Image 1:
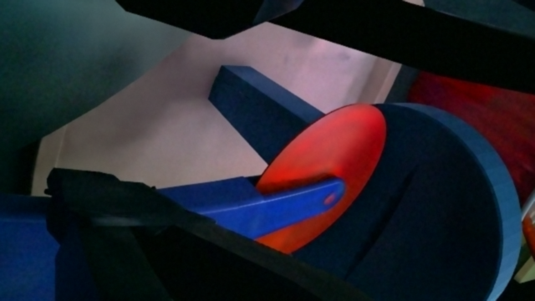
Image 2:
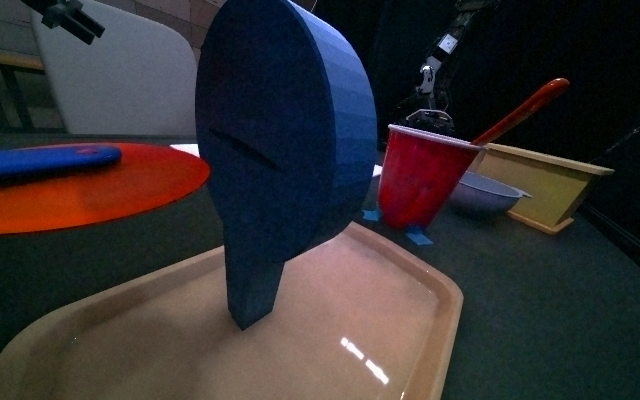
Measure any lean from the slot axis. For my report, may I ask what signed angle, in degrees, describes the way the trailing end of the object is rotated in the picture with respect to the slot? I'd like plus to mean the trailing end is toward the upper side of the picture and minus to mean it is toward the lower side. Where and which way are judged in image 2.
-3°
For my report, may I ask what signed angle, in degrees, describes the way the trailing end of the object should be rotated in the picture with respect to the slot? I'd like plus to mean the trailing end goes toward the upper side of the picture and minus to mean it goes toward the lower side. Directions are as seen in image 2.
+3°
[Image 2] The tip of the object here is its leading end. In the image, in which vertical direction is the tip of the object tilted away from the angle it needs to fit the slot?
Up
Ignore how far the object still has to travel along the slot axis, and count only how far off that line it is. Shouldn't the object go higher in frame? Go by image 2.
Yes
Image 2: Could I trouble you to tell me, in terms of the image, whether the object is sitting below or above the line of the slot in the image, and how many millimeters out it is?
Below, 4.7 mm
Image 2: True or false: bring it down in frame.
False
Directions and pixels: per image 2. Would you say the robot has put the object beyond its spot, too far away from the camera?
Yes
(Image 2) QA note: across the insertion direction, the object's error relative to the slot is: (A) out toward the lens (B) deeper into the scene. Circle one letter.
B
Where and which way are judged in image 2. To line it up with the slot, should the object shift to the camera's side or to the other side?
the camera's side
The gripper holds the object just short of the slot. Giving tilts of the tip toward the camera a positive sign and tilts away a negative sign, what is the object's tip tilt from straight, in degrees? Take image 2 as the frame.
+2°
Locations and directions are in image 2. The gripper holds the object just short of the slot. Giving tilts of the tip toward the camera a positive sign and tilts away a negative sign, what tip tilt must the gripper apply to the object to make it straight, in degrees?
-2°
